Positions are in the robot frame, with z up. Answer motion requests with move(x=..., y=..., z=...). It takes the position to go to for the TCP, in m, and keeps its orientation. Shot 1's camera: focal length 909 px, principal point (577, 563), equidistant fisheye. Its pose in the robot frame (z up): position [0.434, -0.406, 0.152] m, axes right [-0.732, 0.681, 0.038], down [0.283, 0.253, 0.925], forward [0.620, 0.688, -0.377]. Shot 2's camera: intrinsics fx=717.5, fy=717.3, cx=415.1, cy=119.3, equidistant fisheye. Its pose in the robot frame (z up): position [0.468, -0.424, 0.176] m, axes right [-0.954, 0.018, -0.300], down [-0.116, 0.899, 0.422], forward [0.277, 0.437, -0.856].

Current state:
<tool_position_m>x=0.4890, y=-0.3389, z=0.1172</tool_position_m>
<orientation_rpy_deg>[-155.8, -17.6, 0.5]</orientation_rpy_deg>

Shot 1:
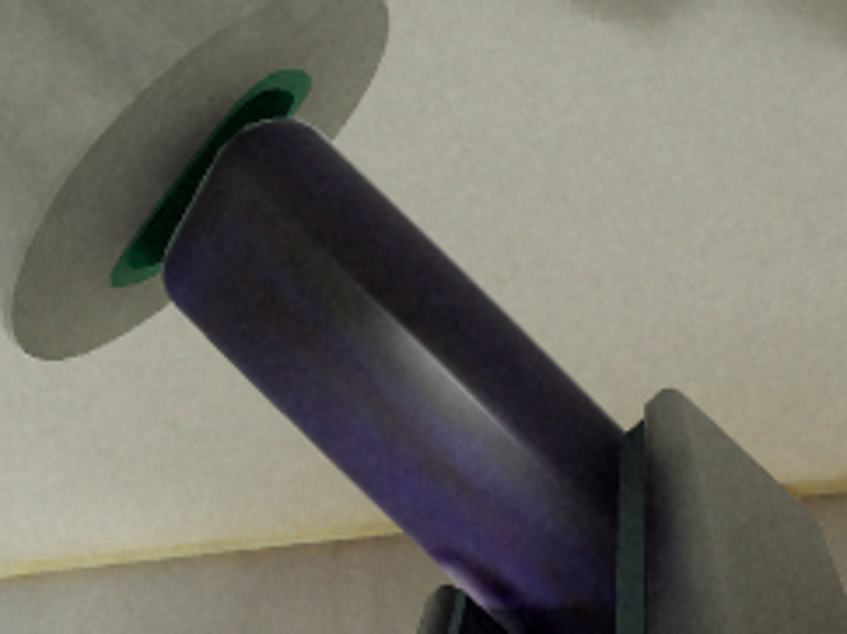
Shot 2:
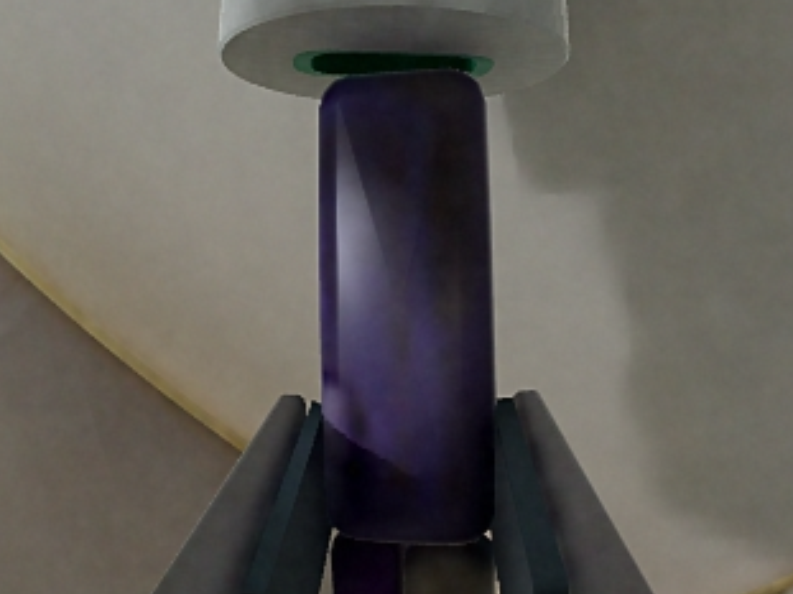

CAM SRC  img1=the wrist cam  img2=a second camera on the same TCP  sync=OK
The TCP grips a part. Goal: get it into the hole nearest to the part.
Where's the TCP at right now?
x=0.4890, y=-0.3389, z=0.1172
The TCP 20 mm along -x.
move(x=0.4690, y=-0.3389, z=0.1172)
